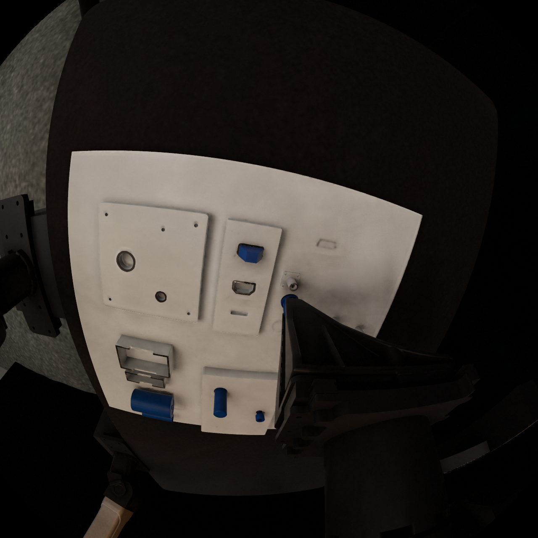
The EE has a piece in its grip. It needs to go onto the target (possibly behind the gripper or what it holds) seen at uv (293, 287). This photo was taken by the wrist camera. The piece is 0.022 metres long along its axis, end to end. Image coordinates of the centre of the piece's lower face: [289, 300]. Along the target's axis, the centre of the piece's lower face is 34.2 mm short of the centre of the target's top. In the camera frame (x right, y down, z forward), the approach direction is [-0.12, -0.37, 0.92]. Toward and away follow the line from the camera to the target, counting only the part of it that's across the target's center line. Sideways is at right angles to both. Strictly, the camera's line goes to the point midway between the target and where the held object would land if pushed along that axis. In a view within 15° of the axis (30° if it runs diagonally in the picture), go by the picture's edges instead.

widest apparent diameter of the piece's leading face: 18 px
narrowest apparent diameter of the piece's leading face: 14 px
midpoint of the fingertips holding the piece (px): [292, 306]
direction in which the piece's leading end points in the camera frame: [-0.09, -0.54, 0.84]
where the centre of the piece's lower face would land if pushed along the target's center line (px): [282, 282]
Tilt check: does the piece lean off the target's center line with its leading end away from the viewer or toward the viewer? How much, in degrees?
Hard to tell from this view: probably between 32.0° toward and 0.0°. A closer look or another angle would help.
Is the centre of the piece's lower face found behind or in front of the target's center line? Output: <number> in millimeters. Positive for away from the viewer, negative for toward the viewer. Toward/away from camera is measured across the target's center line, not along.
-10.0
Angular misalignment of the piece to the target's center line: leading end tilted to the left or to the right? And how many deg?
Unclear from this view: probably between 17.0° left and 14.0° right. I'd look again from closer, or from another side.
